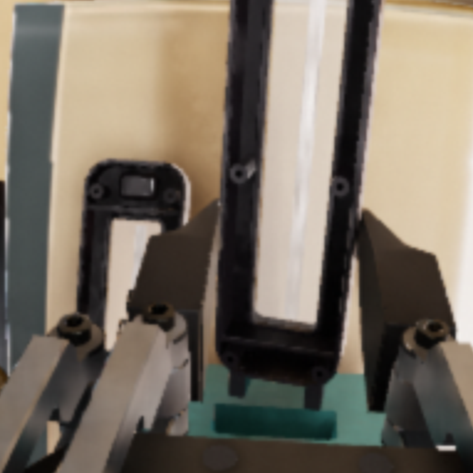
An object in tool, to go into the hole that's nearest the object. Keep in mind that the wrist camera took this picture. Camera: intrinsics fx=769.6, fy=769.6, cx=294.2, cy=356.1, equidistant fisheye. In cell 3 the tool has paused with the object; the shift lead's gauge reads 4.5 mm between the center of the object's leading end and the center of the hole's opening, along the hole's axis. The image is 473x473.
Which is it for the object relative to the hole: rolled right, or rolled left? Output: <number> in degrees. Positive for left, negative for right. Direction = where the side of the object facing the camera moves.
11
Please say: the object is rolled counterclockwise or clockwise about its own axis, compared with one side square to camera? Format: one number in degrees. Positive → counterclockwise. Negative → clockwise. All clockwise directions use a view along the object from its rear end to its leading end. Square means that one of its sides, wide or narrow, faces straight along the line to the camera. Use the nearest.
-9
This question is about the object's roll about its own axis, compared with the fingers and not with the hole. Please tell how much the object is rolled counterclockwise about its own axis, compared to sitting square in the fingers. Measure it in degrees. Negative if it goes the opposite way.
-12
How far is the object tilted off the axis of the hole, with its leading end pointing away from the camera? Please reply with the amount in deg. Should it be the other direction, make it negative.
0
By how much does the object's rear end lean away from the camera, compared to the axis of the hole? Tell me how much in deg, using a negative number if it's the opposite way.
0
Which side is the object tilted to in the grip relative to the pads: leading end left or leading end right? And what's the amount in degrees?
0 deg
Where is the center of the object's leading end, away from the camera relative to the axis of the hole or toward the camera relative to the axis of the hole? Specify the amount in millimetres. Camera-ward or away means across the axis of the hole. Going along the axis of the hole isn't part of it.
Away, 5 mm
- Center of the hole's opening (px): (274,421)
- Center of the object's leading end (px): (276,396)
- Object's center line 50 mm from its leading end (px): (290,214)
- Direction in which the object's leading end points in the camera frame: [-0.08, 0.86, 0.50]
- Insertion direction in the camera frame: [-0.07, 0.86, 0.50]
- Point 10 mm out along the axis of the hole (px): (276,389)
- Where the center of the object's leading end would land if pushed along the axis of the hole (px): (275,410)
